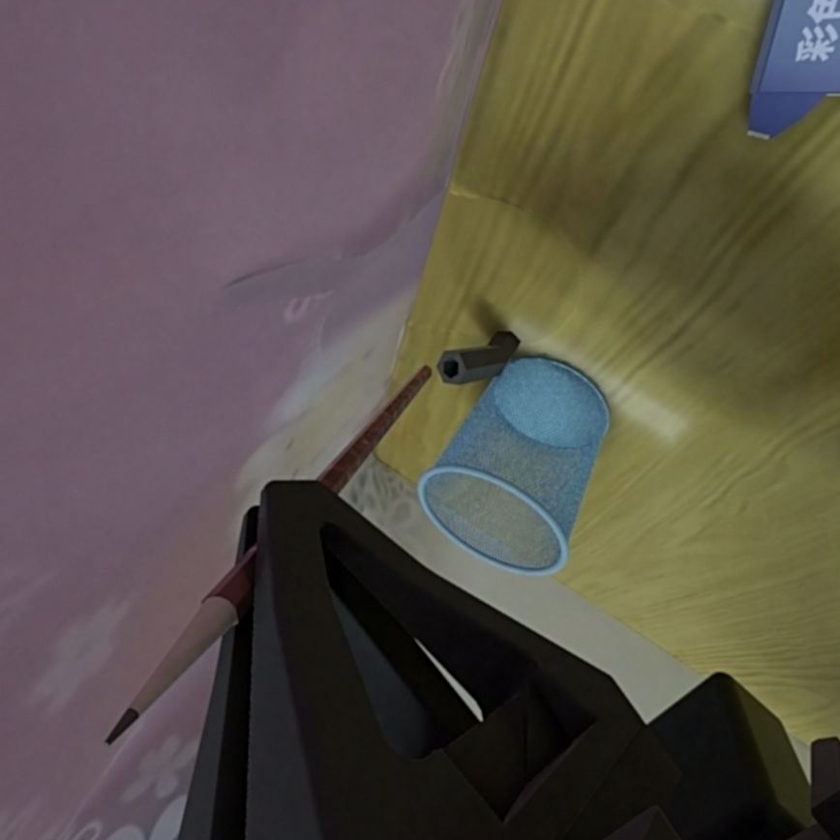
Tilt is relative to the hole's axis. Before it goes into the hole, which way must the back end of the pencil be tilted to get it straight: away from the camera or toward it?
The back end must be tilted 26° away from the camera.
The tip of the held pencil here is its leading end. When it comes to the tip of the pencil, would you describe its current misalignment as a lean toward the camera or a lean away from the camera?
Away
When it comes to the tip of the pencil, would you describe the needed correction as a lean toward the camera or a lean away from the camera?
Toward
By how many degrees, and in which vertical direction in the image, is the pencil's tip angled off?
12° up
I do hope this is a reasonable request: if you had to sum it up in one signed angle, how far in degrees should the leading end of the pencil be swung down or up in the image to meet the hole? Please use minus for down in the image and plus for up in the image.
-12°
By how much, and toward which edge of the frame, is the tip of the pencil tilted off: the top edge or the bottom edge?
12° toward the top edge
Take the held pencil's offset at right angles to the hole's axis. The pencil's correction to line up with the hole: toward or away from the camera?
Away
